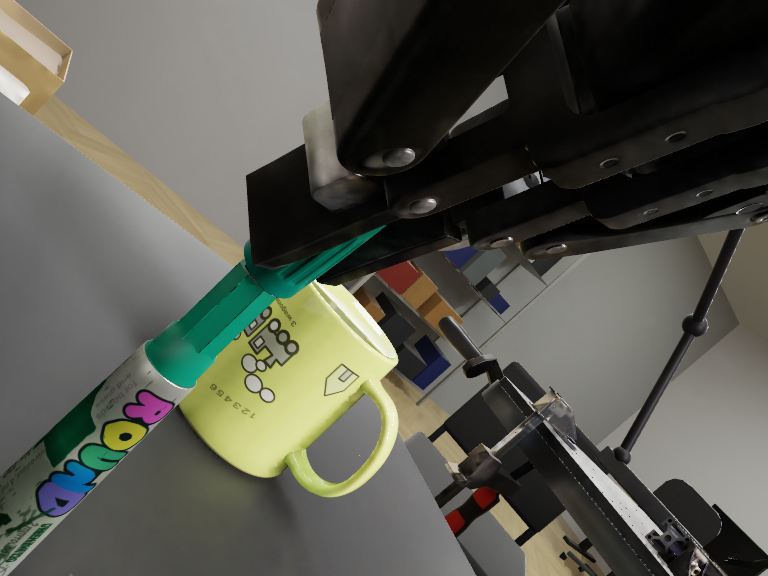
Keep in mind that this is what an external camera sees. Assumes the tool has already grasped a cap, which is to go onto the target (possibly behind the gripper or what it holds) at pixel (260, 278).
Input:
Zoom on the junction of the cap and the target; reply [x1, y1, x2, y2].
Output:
[210, 220, 320, 330]
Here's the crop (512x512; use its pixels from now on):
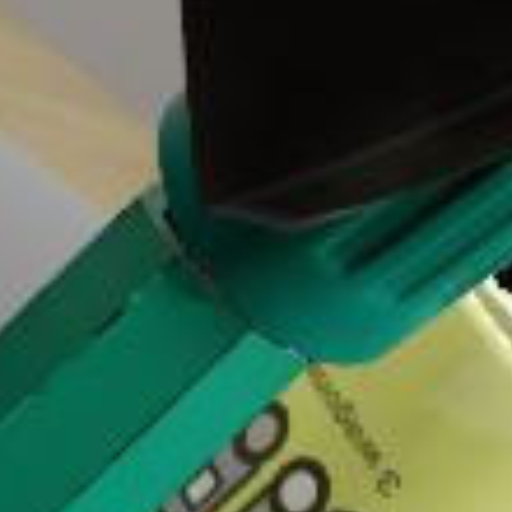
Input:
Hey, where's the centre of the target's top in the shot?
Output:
(232, 271)
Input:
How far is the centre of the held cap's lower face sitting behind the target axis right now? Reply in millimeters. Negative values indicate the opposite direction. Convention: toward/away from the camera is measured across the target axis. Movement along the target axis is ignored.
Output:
0.4
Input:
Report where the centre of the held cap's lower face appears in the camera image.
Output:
(285, 222)
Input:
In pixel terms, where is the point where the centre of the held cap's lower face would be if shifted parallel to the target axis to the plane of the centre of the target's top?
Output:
(234, 271)
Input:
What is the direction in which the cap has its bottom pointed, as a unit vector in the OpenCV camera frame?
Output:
[-0.76, 0.48, 0.43]
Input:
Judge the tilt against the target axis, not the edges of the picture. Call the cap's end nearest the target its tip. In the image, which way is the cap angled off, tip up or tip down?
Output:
Tip up
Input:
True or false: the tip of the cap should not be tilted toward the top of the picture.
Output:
True
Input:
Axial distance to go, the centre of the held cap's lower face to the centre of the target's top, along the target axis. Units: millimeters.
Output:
3.7 mm
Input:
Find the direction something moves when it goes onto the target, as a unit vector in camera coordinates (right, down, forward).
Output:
[-0.73, 0.68, 0.10]
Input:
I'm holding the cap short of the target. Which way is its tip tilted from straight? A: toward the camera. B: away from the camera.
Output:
B
